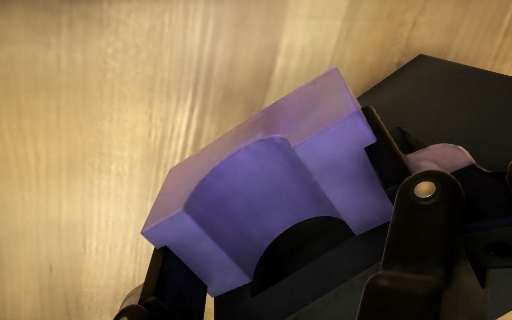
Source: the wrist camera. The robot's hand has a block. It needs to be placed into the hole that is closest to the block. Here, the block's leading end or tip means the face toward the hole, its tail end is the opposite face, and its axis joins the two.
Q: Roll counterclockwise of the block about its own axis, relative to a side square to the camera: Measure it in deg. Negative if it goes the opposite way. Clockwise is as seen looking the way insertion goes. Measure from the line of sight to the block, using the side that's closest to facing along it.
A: -21
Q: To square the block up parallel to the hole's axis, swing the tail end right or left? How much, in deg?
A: left, 1°
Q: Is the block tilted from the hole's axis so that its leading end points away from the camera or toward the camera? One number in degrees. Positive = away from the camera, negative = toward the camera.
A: +1
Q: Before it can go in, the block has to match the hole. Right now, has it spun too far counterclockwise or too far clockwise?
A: clockwise
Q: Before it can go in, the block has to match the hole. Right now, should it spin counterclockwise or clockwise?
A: counterclockwise
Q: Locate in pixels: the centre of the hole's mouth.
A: (331, 204)
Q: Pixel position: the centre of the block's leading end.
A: (300, 219)
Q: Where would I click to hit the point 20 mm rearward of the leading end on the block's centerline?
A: (270, 181)
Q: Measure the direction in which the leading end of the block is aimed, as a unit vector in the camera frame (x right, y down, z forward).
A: [0.57, 0.72, 0.40]
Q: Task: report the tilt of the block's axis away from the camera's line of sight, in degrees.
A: 55°
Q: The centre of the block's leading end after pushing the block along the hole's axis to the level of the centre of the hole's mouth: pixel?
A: (303, 223)
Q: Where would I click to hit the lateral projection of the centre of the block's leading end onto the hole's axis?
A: (328, 201)
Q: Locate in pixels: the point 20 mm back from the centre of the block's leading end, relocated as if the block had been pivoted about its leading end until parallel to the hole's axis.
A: (270, 181)
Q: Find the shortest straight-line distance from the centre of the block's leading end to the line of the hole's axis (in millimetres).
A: 12 mm
